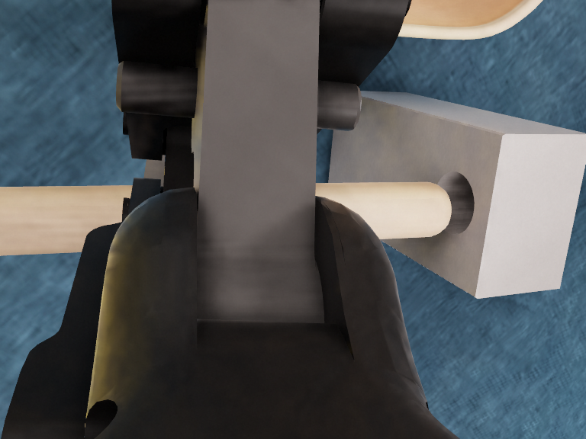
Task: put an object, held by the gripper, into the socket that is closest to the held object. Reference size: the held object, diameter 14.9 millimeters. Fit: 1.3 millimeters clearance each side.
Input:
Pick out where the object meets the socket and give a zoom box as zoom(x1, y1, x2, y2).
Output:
zoom(340, 100, 500, 260)
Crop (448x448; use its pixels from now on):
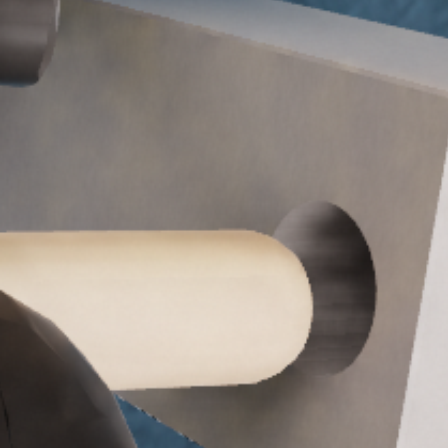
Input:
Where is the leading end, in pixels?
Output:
[287, 305]
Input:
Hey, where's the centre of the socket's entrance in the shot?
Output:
[317, 289]
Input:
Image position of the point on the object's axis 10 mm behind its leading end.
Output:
[200, 308]
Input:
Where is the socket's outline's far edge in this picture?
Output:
[263, 292]
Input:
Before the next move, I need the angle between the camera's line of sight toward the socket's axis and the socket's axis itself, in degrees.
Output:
52
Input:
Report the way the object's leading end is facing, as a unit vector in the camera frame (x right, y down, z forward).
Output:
[0.92, -0.03, 0.39]
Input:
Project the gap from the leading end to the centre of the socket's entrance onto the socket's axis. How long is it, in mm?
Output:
3.4 mm
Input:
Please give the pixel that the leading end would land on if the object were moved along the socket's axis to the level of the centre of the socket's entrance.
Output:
[315, 304]
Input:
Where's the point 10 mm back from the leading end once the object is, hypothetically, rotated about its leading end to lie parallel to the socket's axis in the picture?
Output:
[202, 310]
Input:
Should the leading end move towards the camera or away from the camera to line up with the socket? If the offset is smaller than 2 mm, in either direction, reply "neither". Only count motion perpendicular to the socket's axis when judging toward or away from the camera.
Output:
neither
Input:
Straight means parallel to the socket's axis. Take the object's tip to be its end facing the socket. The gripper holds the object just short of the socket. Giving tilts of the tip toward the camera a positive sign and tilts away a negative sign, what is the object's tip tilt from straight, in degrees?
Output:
+2°
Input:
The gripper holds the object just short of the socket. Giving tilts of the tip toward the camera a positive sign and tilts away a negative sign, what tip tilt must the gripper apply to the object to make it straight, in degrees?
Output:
-2°
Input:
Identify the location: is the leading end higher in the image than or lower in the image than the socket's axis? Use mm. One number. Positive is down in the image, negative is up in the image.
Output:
+1.5
